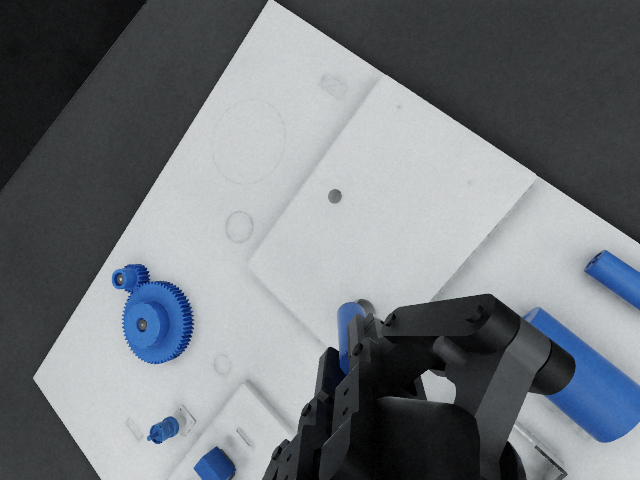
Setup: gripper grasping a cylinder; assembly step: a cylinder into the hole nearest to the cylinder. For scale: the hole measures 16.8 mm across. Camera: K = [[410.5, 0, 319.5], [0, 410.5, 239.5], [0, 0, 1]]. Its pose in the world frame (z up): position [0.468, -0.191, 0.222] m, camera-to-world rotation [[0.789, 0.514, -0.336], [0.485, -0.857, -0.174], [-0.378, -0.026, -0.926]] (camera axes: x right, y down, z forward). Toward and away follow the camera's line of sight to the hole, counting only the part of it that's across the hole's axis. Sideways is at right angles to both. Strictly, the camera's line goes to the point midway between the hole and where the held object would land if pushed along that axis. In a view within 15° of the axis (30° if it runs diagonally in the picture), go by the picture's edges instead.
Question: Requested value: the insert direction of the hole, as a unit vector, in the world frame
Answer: [0.00, 0.00, -1.00]
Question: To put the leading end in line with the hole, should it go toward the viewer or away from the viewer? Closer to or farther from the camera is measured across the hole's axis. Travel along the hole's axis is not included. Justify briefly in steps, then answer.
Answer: Leading end at [350, 314], hole at [361, 313]
Gap along the axis ≈ 15.9 mm
Pushed straight in, it lands at [358, 311]
Its miss has a component of 1.7 px away from the viewer
Scale that way ≈ 1.58 px/mm
Offset = 1.7 / 1.58 = 1.1 mm
Answer: Toward
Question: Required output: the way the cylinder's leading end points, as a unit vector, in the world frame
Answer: [-0.45, 0.04, -0.89]
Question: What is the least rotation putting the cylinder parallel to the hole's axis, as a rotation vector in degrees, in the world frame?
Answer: [-3, -27, 0]
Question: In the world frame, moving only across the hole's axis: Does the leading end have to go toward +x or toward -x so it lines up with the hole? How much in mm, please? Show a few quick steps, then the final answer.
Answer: Move toward the bottom of the picture ≈ 1.9 mm, along [0.85, -0.52, 0.00]
Move away from the viewer ≈ -1.1 mm, along [-0.52, -0.85, 0.00]
x: 1.9 × 0.85 + -1.1 × -0.52 = 2.2 mm
Answer: +x, 2.2 mm
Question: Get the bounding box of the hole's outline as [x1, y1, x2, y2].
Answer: [348, 299, 375, 327]
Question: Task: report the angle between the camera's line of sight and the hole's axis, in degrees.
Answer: 18 degrees
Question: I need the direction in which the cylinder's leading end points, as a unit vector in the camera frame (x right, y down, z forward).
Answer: [0.00, -0.25, 0.97]
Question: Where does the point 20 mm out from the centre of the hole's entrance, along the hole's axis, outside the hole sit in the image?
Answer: [351, 318]
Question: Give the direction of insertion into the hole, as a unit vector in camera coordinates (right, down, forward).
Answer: [0.38, 0.03, 0.93]
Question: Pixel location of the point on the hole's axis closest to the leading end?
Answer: [353, 317]
